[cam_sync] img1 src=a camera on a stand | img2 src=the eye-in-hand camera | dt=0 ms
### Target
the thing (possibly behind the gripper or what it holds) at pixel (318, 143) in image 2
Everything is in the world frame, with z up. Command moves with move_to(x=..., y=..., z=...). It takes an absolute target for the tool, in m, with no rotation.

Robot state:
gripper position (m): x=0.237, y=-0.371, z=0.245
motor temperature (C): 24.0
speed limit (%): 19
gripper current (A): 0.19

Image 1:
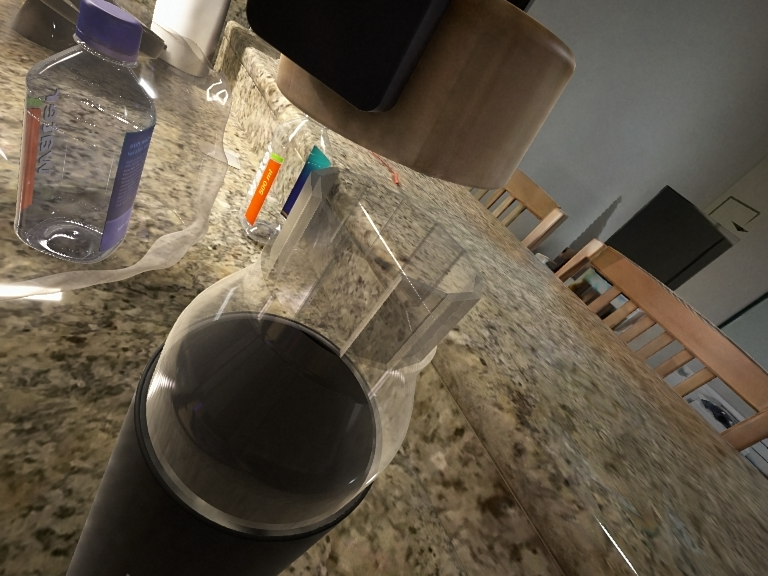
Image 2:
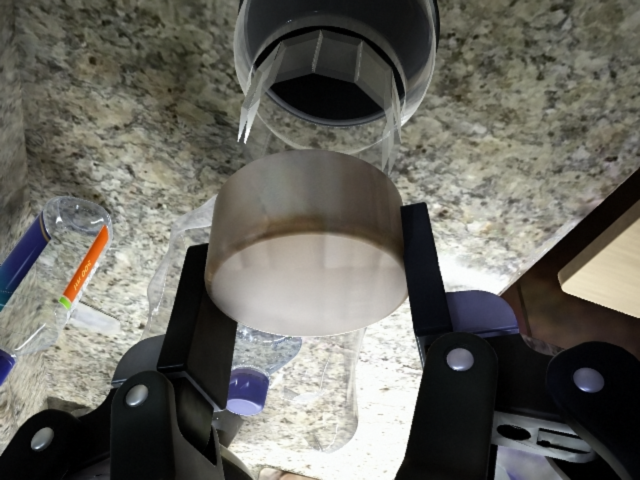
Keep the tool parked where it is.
move_to(x=0.237, y=-0.371, z=0.245)
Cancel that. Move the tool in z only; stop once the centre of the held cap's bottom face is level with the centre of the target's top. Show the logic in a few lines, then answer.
Now at x=0.237, y=-0.371, z=0.245
Move by x=0.000, y=0.000, z=-0.014
x: 0.237 + 0.000 = 0.237
y: -0.371 + 0.000 = -0.371
z: 0.245 - 0.014 = 0.231
Final answer: move_to(x=0.237, y=-0.371, z=0.231)
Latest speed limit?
19%
